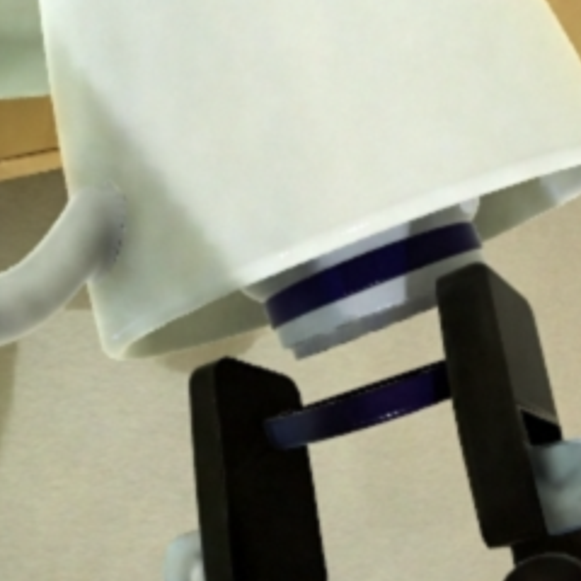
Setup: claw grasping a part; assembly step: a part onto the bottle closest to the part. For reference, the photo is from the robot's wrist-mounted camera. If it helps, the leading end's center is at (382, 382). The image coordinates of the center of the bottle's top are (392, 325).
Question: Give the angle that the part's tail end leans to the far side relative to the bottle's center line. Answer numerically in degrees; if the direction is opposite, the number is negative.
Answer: -2
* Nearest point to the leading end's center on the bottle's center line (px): (409, 367)

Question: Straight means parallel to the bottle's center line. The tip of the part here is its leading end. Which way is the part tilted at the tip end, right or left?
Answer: Right
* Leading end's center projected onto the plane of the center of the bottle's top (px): (363, 335)
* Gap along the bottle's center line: 8 mm
